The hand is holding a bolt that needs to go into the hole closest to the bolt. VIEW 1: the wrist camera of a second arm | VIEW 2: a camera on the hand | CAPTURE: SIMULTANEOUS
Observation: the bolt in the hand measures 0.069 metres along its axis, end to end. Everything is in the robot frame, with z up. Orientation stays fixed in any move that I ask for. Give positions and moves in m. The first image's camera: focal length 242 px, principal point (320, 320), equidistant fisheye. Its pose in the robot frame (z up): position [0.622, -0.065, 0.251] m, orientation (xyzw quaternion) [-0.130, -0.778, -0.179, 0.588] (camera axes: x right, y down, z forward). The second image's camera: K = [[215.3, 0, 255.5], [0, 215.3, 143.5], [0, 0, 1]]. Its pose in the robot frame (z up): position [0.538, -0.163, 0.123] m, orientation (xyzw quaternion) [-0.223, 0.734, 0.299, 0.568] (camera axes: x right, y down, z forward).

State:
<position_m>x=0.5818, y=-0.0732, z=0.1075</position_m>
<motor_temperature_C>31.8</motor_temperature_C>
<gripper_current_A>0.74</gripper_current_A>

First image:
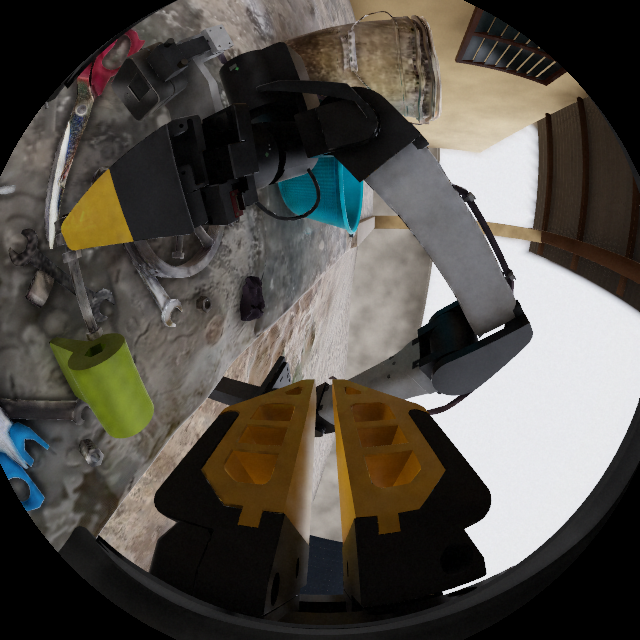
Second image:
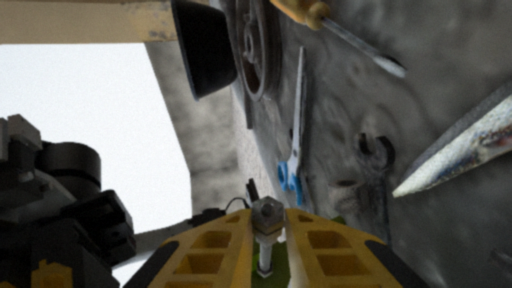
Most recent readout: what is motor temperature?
31.8 C
